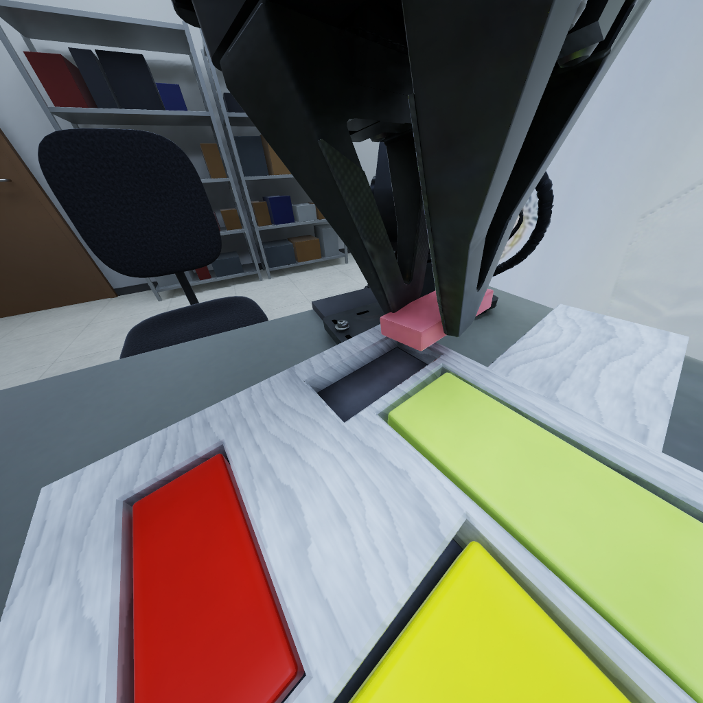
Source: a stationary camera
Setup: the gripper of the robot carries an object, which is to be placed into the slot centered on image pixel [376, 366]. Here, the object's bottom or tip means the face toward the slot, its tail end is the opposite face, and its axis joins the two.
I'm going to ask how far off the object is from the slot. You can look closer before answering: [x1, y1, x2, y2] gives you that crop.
[230, 190, 570, 530]
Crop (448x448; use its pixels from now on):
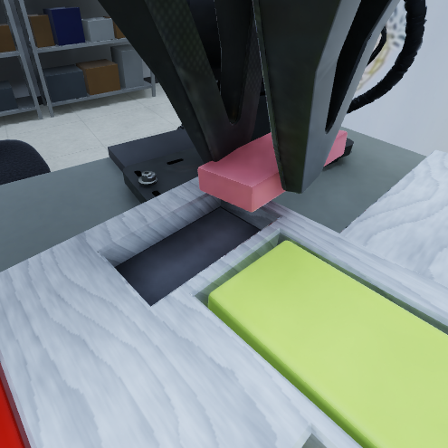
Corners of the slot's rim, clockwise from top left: [98, 251], [221, 185], [280, 216], [149, 306]
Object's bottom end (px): [273, 172]
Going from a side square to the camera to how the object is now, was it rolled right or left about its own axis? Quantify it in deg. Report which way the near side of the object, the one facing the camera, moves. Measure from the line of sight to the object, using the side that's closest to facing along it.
35 degrees left
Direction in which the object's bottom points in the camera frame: [0.15, 0.84, 0.53]
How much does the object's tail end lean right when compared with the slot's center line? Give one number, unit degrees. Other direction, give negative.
-6
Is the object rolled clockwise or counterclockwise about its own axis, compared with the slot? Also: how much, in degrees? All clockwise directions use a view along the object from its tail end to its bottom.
1 degree clockwise
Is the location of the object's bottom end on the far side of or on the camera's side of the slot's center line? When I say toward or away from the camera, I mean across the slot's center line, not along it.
Far side
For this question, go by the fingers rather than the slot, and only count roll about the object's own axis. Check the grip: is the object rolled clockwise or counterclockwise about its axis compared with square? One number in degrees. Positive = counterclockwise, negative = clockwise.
-10
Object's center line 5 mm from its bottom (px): [274, 156]
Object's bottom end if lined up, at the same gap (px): [194, 210]
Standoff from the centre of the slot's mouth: 7.5 mm
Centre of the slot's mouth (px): [193, 232]
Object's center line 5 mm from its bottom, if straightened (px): [276, 157]
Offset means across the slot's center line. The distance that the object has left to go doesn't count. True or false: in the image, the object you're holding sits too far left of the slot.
False
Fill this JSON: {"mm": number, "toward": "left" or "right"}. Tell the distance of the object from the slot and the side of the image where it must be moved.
{"mm": 19.9, "toward": "left"}
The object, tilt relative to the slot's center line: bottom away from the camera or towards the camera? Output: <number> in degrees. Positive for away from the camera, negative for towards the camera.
-3
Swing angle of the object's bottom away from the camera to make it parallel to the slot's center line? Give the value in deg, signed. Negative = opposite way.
3
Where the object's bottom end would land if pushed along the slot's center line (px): [269, 193]
